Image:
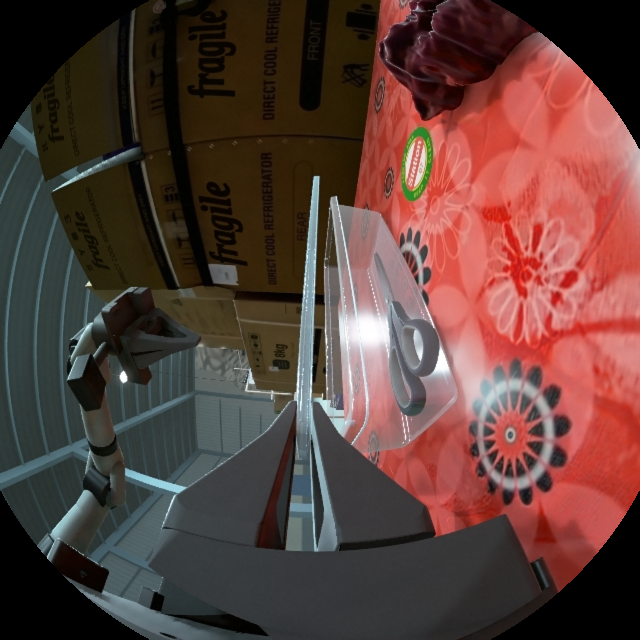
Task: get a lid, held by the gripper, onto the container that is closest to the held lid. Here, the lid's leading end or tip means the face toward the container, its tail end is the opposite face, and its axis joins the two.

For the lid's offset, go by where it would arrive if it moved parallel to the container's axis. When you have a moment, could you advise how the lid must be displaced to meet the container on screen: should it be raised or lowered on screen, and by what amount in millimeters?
Lowered, 10 mm
